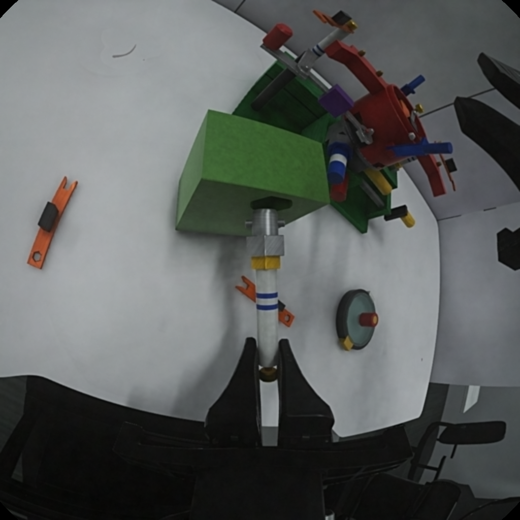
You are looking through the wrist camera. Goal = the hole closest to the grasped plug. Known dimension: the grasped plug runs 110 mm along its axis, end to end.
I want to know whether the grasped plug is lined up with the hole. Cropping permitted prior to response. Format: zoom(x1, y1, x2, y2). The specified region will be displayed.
zoom(190, 180, 390, 380)
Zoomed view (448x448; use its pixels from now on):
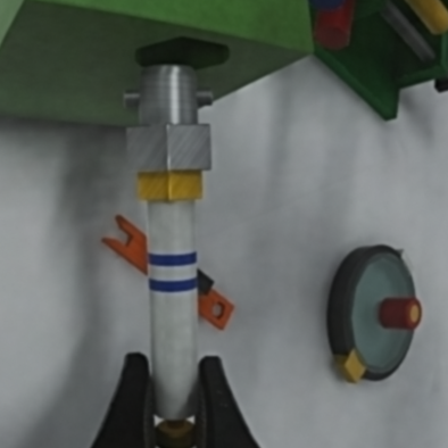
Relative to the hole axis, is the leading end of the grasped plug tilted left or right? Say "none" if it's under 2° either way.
none
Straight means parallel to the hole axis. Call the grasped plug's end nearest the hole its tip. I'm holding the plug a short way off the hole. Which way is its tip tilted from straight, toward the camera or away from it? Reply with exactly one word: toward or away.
toward
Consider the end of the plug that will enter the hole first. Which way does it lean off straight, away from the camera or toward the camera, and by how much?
Toward the camera, 10°
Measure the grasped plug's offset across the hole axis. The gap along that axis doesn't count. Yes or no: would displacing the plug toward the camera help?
Yes
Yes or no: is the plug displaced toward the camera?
No
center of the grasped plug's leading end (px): (167, 69)
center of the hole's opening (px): (182, 56)
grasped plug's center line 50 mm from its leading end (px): (172, 251)
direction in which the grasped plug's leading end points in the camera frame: [-0.03, -1.00, -0.02]
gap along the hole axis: 3.0 mm
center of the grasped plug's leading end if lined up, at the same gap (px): (182, 66)
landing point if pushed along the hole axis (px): (167, 58)
